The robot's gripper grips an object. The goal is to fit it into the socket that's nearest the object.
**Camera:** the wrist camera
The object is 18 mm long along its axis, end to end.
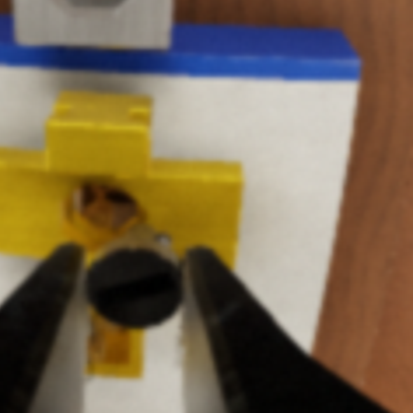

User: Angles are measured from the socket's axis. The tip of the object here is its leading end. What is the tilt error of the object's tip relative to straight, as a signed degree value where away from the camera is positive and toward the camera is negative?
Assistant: +9°
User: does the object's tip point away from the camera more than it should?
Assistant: yes
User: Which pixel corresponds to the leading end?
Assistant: (142, 235)
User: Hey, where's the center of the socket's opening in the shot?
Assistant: (102, 220)
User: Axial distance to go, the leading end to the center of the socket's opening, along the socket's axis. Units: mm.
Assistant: 3 mm
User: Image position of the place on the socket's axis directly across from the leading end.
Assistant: (99, 231)
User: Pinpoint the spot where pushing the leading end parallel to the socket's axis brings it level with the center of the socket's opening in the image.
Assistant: (143, 224)
